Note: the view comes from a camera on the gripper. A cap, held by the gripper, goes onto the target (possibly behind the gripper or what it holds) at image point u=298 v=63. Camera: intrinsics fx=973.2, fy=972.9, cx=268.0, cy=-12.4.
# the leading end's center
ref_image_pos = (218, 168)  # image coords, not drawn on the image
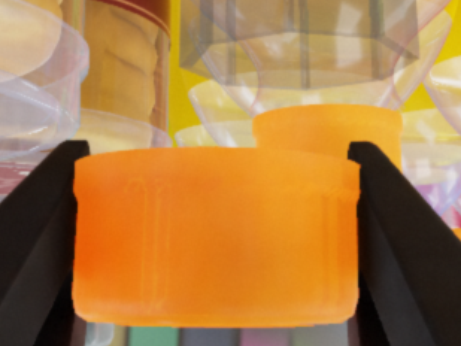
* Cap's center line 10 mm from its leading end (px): (216, 261)
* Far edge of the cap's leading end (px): (223, 185)
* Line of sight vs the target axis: 75.0°
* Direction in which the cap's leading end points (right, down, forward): [0.01, -0.95, 0.31]
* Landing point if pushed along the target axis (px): (219, 76)

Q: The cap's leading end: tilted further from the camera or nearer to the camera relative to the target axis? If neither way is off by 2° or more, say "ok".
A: ok

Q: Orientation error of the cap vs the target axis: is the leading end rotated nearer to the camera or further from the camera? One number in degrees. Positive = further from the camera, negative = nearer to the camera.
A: -1.4

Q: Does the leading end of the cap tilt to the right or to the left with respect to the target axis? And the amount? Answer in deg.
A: 0.9° right

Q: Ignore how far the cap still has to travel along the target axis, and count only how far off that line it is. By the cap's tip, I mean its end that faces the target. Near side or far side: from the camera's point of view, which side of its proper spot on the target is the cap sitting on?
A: Far side

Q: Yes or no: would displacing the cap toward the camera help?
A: Yes
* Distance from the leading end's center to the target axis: 11 mm
